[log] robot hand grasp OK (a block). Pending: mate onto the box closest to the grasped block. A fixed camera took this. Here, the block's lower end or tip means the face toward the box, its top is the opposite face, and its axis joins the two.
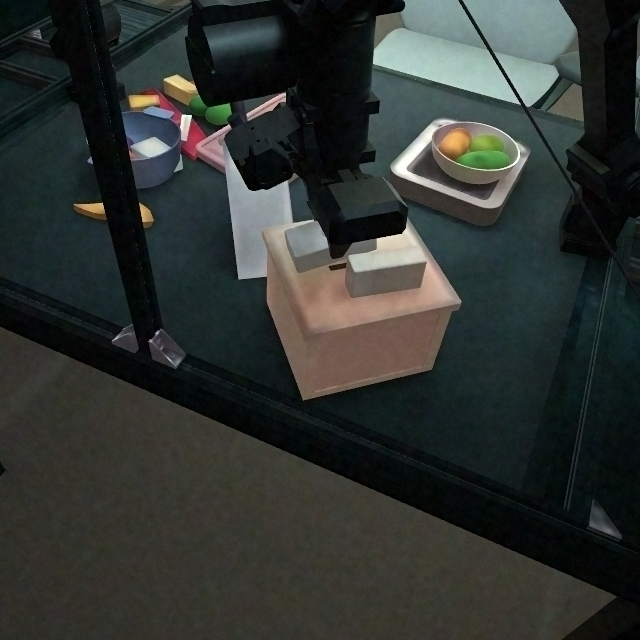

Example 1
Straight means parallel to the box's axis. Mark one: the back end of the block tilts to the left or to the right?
left
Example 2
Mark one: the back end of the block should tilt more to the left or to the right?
right
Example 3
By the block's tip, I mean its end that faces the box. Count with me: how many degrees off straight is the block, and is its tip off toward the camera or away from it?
5 degrees, away from the camera.
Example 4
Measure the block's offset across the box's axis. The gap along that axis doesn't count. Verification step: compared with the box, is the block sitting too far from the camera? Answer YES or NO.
NO
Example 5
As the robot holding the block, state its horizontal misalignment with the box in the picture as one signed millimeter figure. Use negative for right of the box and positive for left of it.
+27 mm
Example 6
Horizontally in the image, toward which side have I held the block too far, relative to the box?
The left.
